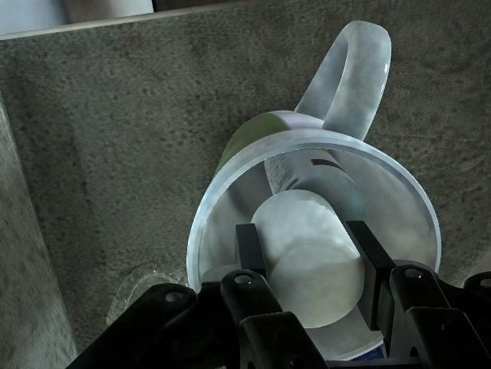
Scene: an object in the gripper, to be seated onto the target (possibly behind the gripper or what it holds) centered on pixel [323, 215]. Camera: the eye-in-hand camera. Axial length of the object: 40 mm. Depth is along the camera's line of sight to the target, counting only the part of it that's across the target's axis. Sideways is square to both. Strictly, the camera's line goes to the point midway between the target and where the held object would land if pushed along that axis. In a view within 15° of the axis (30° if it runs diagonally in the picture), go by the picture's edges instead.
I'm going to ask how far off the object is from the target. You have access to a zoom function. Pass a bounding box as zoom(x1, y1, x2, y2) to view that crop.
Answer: zoom(210, 50, 450, 290)
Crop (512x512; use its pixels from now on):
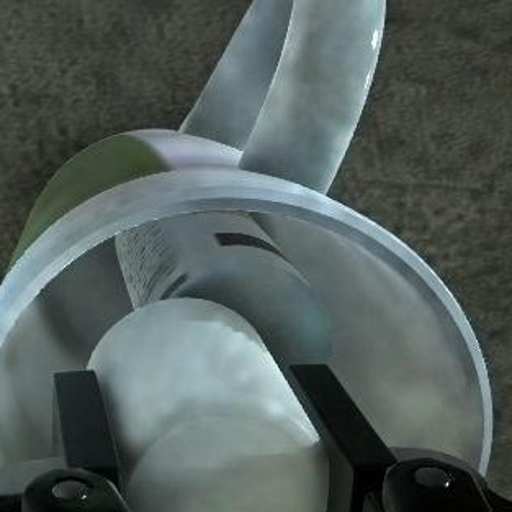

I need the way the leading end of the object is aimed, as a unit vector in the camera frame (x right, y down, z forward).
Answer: [-0.06, -0.33, 0.94]

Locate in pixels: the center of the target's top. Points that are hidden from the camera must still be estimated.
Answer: (241, 353)

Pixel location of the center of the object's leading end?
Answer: (177, 385)

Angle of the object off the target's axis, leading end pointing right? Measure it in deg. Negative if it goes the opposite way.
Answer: -1

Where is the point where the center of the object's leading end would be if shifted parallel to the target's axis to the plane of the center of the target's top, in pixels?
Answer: (173, 374)

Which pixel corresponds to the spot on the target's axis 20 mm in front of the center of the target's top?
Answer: (265, 399)

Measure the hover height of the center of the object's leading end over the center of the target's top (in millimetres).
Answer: 4.8 mm

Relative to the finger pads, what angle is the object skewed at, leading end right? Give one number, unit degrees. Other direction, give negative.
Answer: +1

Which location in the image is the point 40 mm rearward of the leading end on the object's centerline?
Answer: (221, 503)

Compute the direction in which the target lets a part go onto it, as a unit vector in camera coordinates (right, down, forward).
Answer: [-0.04, -0.32, 0.95]

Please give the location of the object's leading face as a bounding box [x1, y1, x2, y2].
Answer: [83, 297, 270, 468]

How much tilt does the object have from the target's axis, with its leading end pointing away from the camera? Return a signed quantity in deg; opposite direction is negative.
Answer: -1

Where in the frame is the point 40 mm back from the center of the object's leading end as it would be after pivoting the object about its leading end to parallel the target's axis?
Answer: (214, 499)
